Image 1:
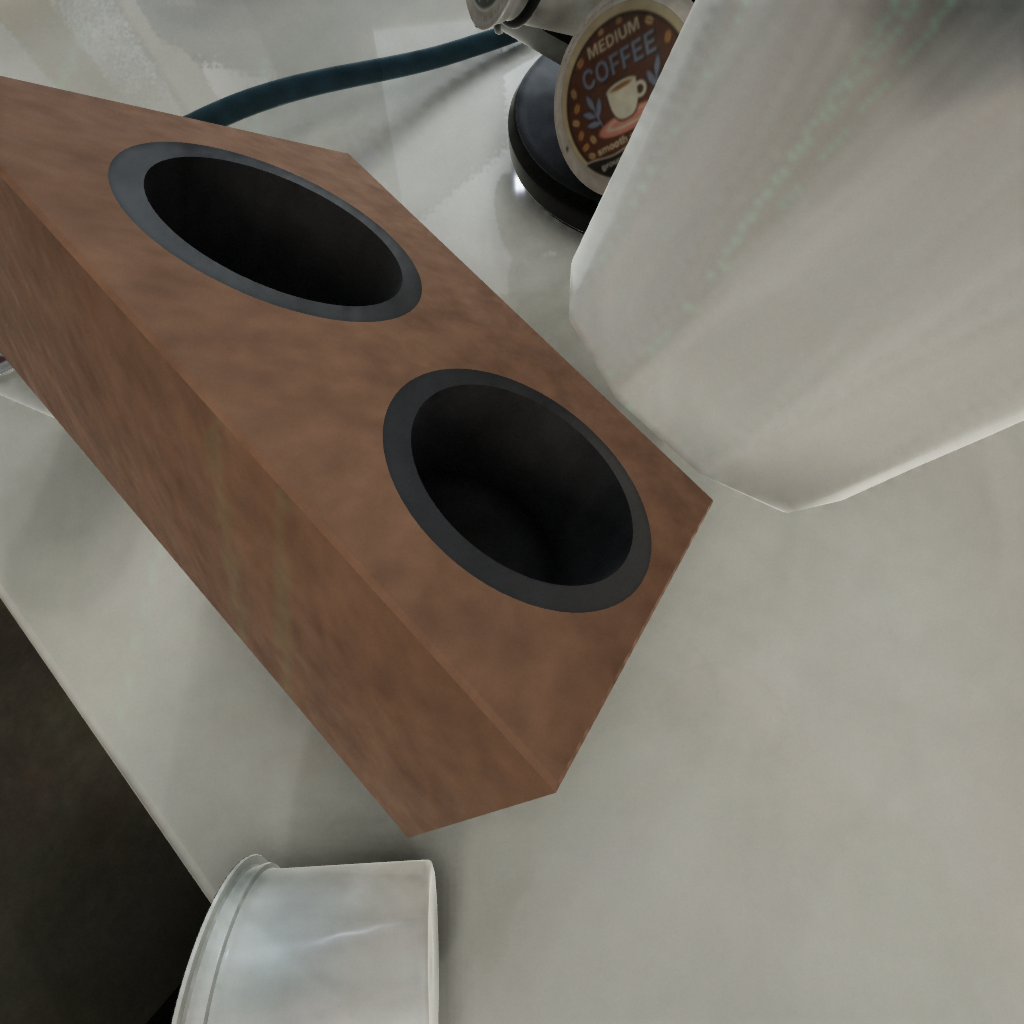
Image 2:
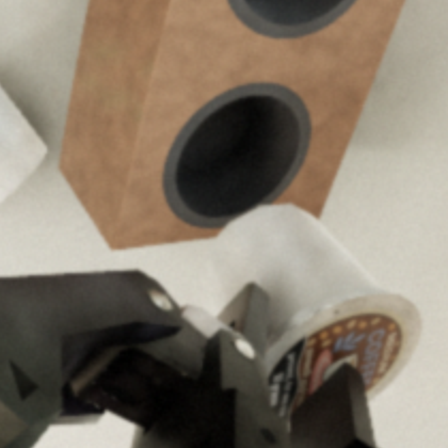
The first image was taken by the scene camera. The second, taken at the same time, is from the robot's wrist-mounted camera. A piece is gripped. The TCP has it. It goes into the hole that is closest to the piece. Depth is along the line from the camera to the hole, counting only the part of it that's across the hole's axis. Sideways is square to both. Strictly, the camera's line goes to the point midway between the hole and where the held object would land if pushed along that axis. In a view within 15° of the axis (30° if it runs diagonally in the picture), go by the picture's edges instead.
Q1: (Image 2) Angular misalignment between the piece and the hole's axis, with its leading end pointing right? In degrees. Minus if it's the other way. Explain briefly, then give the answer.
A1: Leading end at (260, 254)
30 mm back along its center line: (308, 326)
If it were straight, that would be at (319, 323)
The difference has a component of 10.6 px left
At about 3.81 px/mm, that's 10.6 / 3.81 = 2.8 mm
Its tail end leans asin(2.8 / 30) = 5° that way, so its leading end points right
So: 5
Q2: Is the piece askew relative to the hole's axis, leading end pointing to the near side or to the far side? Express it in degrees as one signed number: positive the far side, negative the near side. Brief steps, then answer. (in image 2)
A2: Leading end at (260, 254)
30 mm back along its center line: (308, 326)
If it were straight, that would be at (319, 323)
The difference has a component of 4.4 px to the near side
At about 1.93 px/mm, that's 4.4 / 1.93 = 2.3 mm
Its tail end leans asin(2.3 / 30) = 4° that way, so its leading end points to the far side
So: 4
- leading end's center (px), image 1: (707, 371)
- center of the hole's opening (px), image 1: (532, 473)
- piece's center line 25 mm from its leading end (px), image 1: (980, 101)
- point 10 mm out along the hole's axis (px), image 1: (563, 435)
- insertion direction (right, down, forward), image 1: [-0.48, 0.58, 0.66]
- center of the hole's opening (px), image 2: (240, 158)
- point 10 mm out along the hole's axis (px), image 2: (256, 175)
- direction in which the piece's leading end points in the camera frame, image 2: [-0.42, -0.66, 0.62]
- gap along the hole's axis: 34.9 mm
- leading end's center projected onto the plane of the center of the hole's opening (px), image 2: (202, 187)
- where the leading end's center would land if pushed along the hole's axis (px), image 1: (541, 541)
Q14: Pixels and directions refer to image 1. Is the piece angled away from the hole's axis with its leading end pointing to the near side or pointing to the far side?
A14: far side
